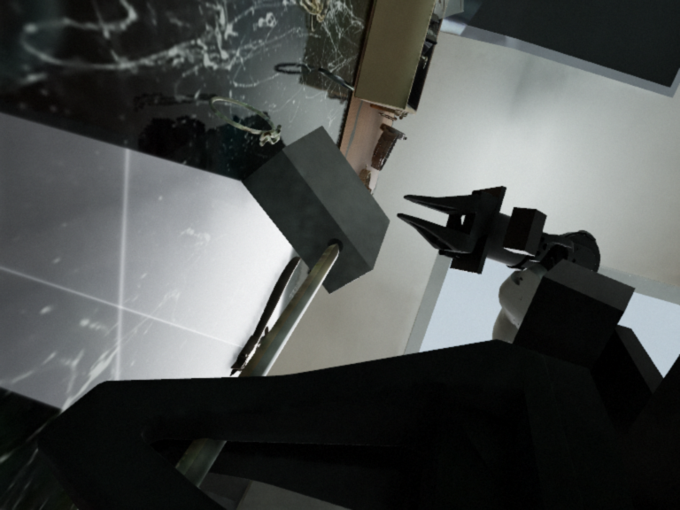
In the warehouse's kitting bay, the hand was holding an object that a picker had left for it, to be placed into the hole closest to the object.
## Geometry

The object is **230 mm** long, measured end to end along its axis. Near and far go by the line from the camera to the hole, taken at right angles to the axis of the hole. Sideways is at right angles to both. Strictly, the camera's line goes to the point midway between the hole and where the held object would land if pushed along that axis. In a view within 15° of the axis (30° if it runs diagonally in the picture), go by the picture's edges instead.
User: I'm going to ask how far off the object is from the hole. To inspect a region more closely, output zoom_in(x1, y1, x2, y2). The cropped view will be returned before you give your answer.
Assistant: zoom_in(270, 210, 370, 310)
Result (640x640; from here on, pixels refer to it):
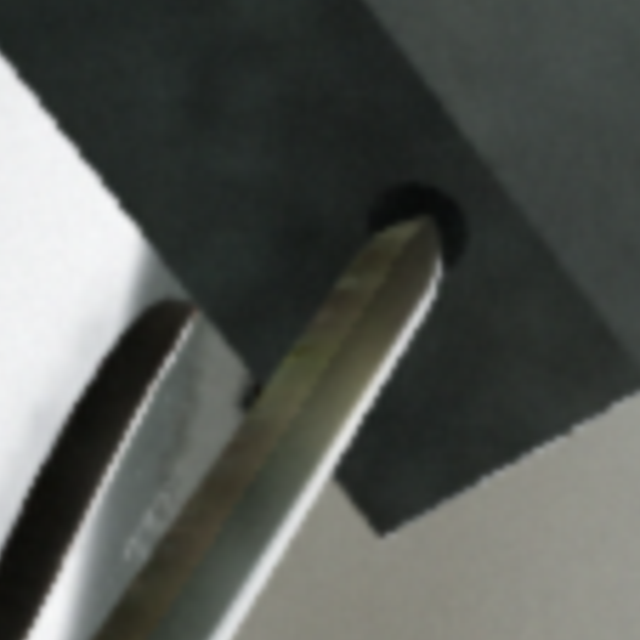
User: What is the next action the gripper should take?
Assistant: Tilt the object's rear end 2.9° away from the camera, pivoting on its leading end. Move the object 0.17 cm away from the camera. Then guide it straight in.
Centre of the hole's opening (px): (417, 230)
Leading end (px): (428, 223)
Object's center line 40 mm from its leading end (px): (244, 523)
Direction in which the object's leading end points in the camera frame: [0.21, -0.37, 0.90]
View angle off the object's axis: 24.4°
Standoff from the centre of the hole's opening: 0.17 cm
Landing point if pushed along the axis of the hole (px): (434, 212)
